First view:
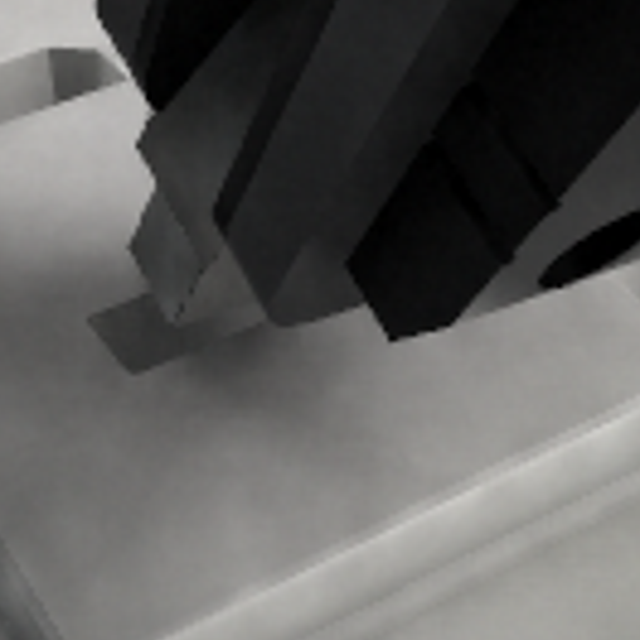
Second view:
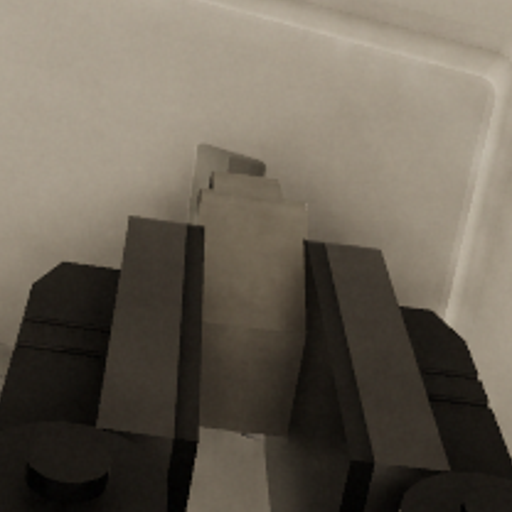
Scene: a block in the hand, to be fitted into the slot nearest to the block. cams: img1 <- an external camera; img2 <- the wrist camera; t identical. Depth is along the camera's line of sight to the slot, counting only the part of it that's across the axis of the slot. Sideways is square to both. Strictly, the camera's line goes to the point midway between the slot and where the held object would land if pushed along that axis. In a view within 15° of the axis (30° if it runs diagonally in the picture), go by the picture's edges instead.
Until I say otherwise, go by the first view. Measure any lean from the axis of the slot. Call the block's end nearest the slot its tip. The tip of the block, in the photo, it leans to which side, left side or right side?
left

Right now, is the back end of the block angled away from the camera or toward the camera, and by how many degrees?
Toward the camera, 16.9 degrees

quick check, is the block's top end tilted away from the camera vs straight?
no

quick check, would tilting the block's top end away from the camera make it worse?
no

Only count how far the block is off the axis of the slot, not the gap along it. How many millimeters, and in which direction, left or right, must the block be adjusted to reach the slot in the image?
3.0 mm, left

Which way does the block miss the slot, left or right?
right

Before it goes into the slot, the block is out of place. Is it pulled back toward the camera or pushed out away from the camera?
Pulled back
